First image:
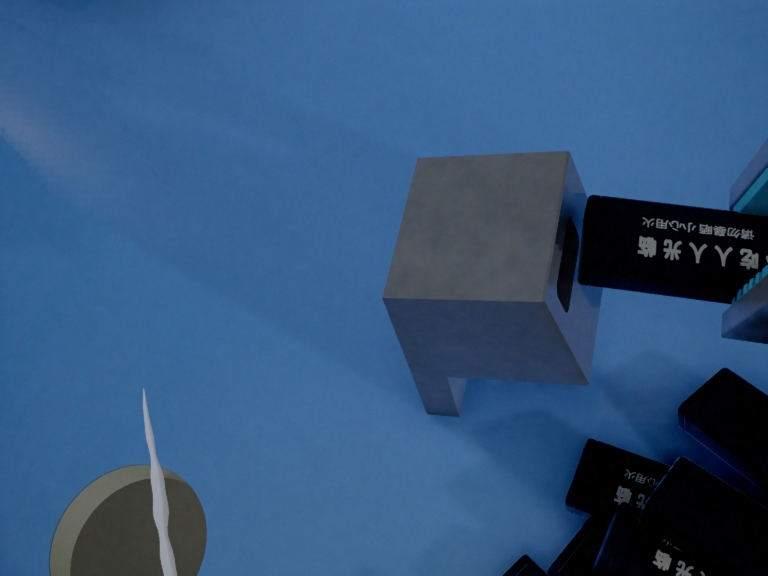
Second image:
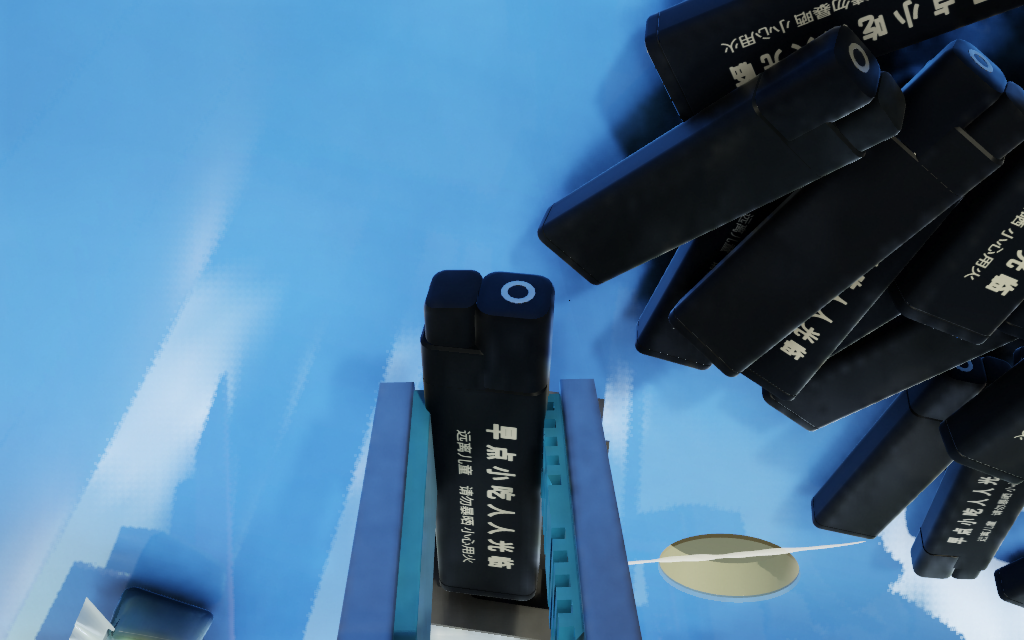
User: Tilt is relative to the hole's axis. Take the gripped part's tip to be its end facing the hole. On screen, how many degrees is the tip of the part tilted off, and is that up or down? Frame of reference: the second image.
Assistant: 19°, down
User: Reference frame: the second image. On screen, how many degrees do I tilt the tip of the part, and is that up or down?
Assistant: 19°, up
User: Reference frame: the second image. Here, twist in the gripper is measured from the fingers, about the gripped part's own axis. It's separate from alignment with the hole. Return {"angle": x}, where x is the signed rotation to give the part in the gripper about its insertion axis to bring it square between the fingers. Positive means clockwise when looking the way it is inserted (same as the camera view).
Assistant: {"angle": -9}
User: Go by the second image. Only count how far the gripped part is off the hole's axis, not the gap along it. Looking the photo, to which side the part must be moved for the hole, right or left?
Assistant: Right
